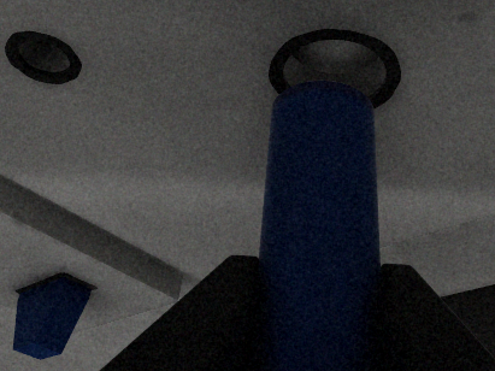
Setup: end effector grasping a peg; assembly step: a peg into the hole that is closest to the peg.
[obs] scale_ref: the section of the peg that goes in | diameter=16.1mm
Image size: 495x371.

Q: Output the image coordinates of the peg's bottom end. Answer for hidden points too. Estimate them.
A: [322, 111]
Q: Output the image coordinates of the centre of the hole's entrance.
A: [334, 75]
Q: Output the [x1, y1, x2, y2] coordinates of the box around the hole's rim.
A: [283, 39, 386, 107]
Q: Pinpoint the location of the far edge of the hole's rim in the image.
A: [333, 108]
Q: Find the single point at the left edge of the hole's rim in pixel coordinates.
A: [282, 74]
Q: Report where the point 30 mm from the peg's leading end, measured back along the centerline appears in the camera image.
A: [317, 296]
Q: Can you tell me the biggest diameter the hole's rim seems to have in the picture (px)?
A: 103 px
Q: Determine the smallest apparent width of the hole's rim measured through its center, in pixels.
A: 68 px
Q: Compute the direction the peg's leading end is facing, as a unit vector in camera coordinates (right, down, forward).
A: [0.06, -0.76, 0.64]
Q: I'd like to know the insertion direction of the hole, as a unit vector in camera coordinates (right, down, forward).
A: [0.07, -0.76, 0.65]
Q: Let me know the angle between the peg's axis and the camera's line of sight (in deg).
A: 52°
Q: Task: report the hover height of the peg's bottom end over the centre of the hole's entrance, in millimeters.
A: 9 mm
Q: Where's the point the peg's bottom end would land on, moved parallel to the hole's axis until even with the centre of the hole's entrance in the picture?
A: [324, 68]
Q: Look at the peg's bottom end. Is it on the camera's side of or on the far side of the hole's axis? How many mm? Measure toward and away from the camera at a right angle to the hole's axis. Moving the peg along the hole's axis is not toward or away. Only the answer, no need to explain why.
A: Camera's side, 2 mm
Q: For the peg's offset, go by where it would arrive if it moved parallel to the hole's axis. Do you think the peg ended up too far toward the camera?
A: Yes
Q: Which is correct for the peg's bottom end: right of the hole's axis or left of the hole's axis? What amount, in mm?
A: Left, 2 mm
